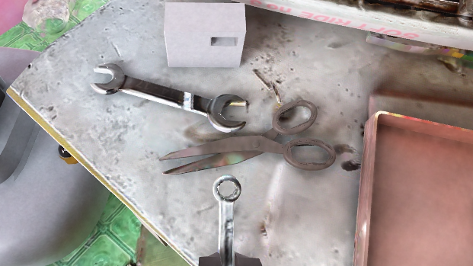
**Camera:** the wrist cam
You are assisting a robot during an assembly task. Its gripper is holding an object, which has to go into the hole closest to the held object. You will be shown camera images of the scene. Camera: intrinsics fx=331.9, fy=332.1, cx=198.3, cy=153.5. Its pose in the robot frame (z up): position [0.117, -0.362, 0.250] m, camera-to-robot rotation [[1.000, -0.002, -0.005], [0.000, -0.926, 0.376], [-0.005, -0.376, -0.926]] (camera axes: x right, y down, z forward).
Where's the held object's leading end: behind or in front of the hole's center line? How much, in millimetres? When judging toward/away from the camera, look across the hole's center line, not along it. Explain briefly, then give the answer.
Leading end at (227, 174), hole at (223, 41)
Gap along the axis ≈ 118.1 mm
Pushed straight in, it lands at (223, 29)
Its miss has a component of 11.9 px toward the viewer
Scale that way ≈ 0.89 px/mm
Offset = 11.9 / 0.89 = 13.4 mm
Answer: In front, 13.4 mm

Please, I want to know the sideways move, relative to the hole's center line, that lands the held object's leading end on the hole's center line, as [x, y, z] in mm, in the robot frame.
[0.9, 0.0, -13.4]

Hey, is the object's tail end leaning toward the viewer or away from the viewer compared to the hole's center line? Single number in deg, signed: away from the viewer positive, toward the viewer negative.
26

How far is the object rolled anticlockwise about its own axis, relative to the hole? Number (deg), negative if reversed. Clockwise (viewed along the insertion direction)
1

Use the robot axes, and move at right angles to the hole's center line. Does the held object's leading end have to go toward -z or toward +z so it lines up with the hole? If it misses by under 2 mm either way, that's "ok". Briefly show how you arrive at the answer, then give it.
Move to the right ≈ -0.2 mm, along [1.00, -0.01, 0.08]
Move away from the viewer ≈ 13.4 mm, along [0.08, 0.00, -1.00]
z: -0.2 × 0.08 + 13.4 × -1.0 = -13.4 mm
Answer: -z

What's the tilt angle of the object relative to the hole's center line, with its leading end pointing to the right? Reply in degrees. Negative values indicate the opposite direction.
1

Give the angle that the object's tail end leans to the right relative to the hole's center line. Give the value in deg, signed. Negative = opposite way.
-1

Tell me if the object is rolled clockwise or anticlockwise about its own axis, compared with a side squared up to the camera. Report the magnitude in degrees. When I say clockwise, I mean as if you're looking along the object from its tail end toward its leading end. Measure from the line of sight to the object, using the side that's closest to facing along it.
Clockwise, 4°

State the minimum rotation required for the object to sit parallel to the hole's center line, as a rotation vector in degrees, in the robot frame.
[-26, 0, -1]

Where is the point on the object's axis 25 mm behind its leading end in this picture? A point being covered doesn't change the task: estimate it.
(227, 213)

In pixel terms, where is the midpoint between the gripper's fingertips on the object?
(225, 254)

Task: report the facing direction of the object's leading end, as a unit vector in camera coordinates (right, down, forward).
[-0.01, -1.00, -0.08]

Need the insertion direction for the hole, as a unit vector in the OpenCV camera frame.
[0.01, -0.93, 0.38]
